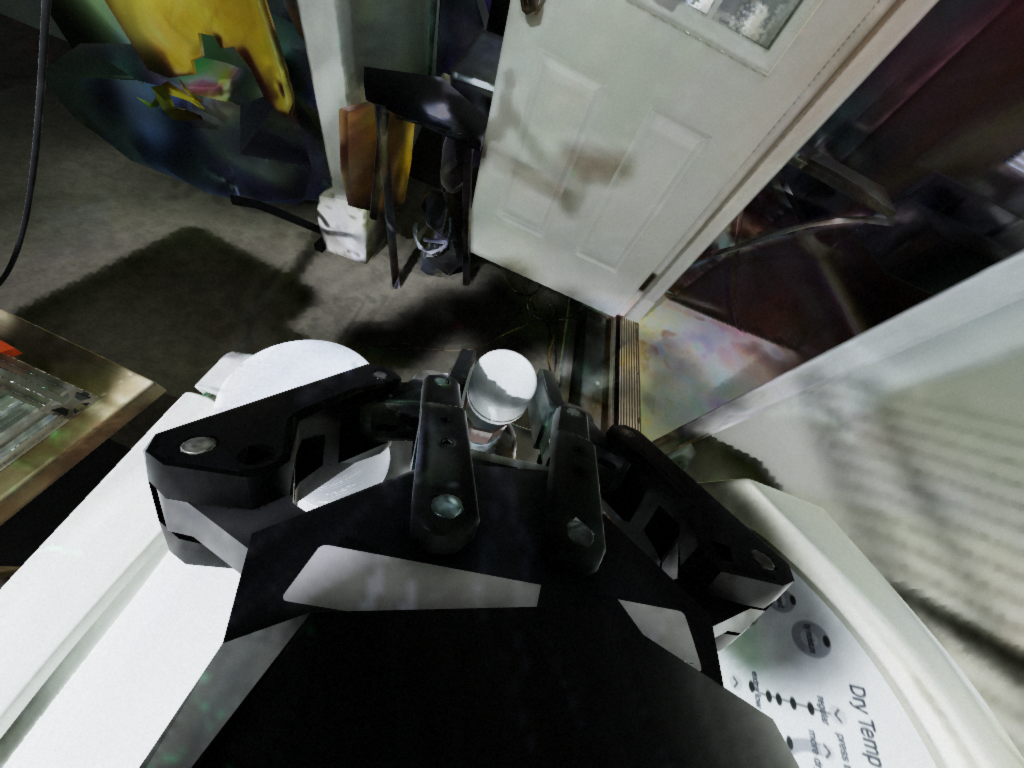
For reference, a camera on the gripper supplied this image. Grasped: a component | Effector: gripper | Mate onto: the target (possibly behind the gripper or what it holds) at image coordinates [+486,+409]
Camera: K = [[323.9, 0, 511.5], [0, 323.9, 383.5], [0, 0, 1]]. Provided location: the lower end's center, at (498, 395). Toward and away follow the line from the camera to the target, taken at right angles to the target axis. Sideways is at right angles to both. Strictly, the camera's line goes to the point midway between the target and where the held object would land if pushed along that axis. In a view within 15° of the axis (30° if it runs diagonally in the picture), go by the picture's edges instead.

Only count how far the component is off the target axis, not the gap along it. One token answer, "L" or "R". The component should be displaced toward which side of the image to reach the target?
L
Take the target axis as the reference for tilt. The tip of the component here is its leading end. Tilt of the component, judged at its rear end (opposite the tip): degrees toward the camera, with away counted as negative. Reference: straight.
5°
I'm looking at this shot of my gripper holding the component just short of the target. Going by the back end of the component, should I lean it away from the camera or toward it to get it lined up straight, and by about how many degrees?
Away from the camera, 5°
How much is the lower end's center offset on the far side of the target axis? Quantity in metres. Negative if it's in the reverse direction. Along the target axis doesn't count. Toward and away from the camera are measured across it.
+0.0066
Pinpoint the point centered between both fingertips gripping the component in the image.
(503, 377)
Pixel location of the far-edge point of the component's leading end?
(510, 371)
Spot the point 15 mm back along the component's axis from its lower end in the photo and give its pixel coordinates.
(504, 382)
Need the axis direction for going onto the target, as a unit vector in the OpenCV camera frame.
[-0.27, 0.48, 0.83]
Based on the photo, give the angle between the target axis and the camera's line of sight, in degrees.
27
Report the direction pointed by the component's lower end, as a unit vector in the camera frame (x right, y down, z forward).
[-0.23, 0.42, 0.88]
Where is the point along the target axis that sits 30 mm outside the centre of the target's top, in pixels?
(501, 380)
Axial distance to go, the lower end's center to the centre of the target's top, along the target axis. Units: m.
0.0065 m
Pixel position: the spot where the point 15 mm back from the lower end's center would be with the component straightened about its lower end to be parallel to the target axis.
(505, 380)
